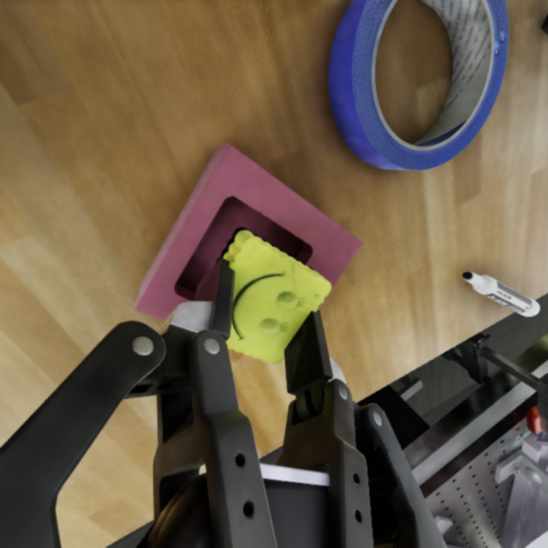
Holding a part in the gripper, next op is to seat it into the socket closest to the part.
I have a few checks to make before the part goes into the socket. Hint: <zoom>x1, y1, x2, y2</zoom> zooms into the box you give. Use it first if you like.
<zoom>100, 90, 350, 340</zoom>
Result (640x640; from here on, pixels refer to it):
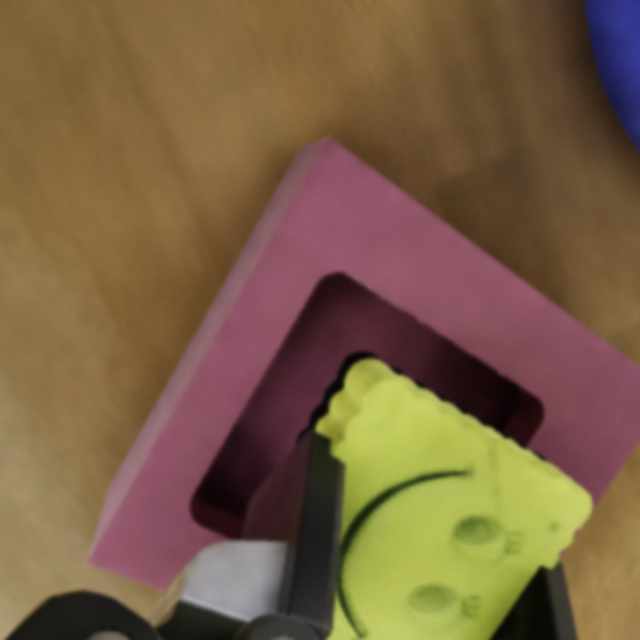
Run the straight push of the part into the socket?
No. Shift the part 2.0 mm left and 9.9 mm up in the image. Then guide it straight in.
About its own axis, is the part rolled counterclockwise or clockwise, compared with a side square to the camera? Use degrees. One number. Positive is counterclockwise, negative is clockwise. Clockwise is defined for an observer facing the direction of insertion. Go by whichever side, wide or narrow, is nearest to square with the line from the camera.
29
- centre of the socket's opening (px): (377, 459)
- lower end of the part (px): (393, 510)
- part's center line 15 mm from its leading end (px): (414, 544)
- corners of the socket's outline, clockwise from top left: (329, 261), (552, 406), (414, 616), (179, 517)
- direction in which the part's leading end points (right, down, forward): [-0.32, -0.36, 0.88]
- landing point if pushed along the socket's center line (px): (388, 502)
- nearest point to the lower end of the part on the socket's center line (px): (382, 466)
